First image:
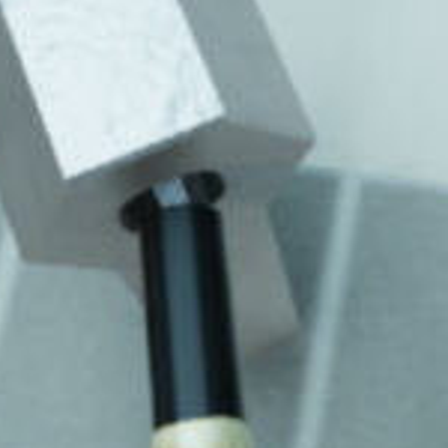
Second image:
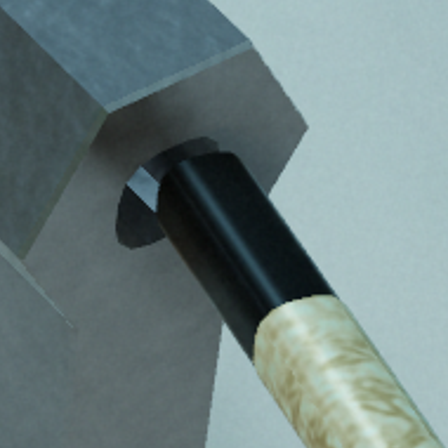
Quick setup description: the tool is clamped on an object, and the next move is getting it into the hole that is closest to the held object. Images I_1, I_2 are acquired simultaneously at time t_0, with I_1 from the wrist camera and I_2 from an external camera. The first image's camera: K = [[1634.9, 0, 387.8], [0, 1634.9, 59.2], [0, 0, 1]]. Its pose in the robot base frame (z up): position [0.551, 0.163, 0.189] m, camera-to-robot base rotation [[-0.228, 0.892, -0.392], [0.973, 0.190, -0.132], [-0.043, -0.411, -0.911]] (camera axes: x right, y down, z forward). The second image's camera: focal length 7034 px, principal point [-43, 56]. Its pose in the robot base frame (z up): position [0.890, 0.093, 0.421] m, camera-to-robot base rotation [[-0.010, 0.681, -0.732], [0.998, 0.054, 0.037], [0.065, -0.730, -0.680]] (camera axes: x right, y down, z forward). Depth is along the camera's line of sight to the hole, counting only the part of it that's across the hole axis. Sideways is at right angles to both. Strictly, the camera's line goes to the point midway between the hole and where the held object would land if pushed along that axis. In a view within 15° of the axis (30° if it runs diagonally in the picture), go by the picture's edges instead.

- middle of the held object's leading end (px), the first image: [182, 219]
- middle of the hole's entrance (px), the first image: [172, 202]
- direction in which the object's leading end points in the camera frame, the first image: [-0.15, -0.84, 0.52]
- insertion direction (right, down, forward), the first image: [-0.39, -0.83, 0.39]
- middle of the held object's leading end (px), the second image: [197, 187]
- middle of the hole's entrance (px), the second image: [168, 192]
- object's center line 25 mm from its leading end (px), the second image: [334, 388]
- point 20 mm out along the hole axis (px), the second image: [332, 354]
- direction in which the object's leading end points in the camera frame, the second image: [-0.37, -0.56, 0.74]
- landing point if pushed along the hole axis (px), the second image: [174, 164]
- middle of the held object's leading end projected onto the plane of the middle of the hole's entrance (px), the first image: [170, 190]
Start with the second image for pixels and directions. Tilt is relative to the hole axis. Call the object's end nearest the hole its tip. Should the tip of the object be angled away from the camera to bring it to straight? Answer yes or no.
no
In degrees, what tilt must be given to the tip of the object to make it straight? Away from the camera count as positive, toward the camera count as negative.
-14°
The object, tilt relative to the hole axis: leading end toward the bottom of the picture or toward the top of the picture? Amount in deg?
up, 8 degrees
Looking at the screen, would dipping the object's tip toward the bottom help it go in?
Yes
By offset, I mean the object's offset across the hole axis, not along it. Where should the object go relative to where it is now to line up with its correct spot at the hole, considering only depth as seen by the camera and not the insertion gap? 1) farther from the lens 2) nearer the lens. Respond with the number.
1
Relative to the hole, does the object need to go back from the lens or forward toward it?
Back from the lens, 2 mm.
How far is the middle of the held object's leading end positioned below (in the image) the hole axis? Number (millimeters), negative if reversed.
-2
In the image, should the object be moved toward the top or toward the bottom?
Bottom
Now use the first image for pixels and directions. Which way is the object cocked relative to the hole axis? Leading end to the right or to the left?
right
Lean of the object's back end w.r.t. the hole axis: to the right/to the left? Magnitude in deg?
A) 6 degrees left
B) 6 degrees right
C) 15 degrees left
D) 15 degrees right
C
